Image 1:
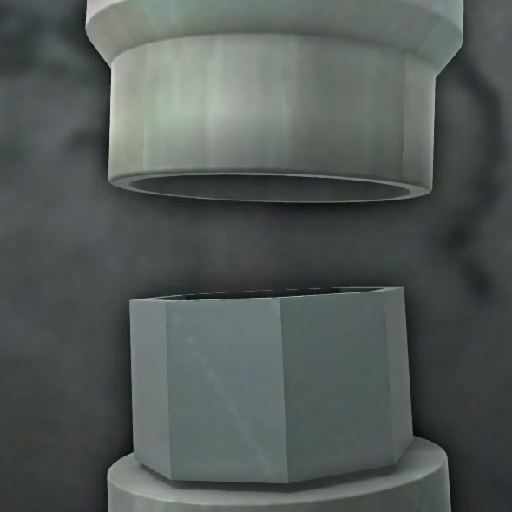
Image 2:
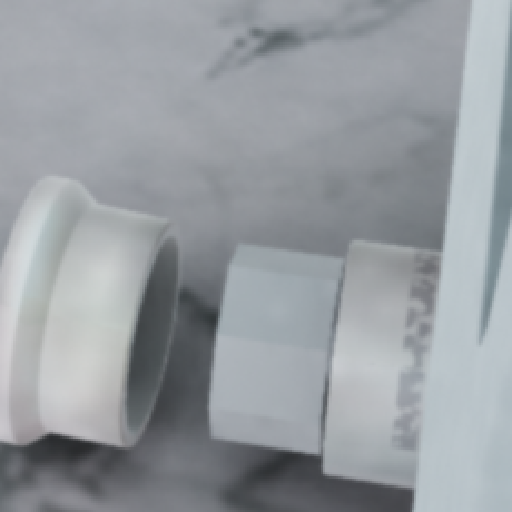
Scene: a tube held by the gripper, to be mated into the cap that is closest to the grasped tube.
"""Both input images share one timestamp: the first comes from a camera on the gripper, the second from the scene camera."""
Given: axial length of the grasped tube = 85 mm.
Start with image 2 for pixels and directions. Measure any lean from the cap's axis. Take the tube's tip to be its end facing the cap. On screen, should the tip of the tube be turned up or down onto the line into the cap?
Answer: up

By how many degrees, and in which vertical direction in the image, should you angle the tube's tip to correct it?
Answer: 3° up

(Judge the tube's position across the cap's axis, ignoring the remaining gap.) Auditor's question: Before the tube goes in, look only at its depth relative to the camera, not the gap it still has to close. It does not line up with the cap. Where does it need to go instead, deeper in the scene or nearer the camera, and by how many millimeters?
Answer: Deeper in the scene, 1 mm

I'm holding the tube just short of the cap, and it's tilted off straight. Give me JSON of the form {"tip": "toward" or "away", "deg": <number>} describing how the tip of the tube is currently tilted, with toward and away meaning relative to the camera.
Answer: {"tip": "toward", "deg": 3}

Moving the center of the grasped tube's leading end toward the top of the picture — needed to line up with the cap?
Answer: no

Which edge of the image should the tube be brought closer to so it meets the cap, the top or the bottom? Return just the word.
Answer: bottom
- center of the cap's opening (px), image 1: [270, 190]
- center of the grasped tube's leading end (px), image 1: [268, 292]
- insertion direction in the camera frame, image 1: [0.03, -0.99, 0.10]
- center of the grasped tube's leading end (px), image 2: [224, 339]
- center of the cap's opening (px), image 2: [153, 334]
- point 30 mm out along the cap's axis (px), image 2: [391, 384]
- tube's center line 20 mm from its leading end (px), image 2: [387, 363]
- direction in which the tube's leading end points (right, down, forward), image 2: [-0.97, -0.12, 0.20]
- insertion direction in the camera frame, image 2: [-0.95, -0.17, 0.26]
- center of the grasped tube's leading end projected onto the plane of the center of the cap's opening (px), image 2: [153, 324]
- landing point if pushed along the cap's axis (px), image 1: [271, 188]
